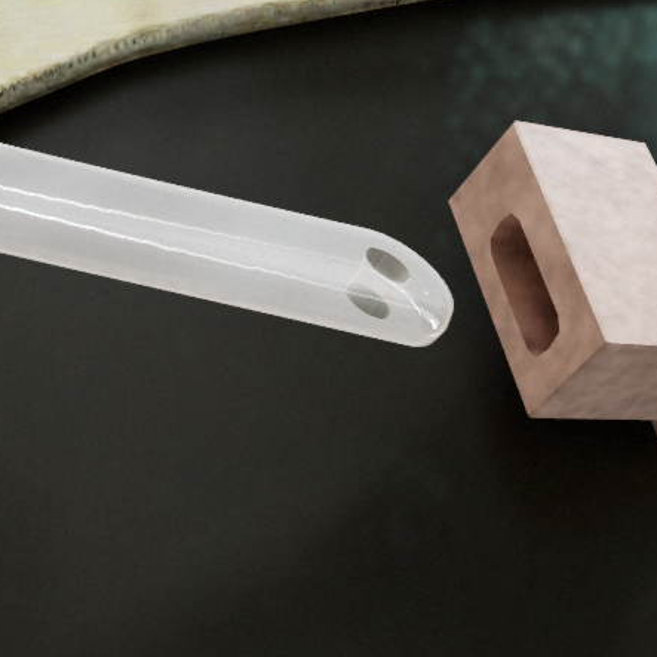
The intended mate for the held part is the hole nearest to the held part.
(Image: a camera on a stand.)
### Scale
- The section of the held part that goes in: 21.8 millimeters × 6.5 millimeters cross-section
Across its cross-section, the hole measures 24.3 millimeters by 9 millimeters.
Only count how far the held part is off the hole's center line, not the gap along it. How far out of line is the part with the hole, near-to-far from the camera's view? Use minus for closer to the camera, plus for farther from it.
-3 mm
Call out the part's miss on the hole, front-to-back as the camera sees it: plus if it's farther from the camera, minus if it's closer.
-3 mm
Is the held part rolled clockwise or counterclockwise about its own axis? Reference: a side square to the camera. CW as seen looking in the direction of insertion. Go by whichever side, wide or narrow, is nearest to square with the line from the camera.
Clockwise
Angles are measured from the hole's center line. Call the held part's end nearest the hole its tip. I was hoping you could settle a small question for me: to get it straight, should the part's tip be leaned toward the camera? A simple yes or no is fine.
Yes
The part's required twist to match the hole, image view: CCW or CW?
CW
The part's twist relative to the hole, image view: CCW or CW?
CCW
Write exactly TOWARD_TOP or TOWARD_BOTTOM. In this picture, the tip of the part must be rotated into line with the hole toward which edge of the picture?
TOWARD_TOP
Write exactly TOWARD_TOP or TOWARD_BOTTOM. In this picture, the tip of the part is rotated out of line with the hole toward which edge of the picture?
TOWARD_BOTTOM
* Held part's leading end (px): (440, 296)
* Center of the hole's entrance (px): (523, 283)
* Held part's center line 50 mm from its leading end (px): (145, 234)
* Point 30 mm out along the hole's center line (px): (363, 269)
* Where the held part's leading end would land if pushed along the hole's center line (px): (533, 303)
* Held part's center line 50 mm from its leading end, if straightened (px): (125, 272)
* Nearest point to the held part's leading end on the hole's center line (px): (430, 275)
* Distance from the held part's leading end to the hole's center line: 4 mm
